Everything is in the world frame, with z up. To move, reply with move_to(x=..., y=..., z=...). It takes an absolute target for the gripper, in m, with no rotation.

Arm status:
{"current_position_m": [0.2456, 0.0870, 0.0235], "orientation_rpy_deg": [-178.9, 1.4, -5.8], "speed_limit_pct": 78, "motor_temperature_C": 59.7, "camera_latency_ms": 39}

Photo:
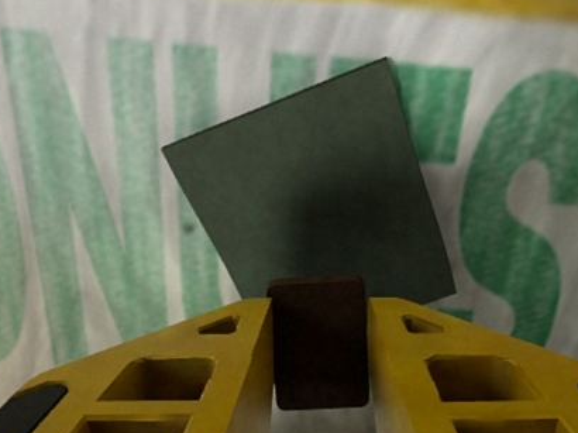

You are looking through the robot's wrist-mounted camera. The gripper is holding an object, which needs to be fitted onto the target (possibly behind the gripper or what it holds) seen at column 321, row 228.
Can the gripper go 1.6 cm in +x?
move_to(x=0.2616, y=0.0870, z=0.0235)
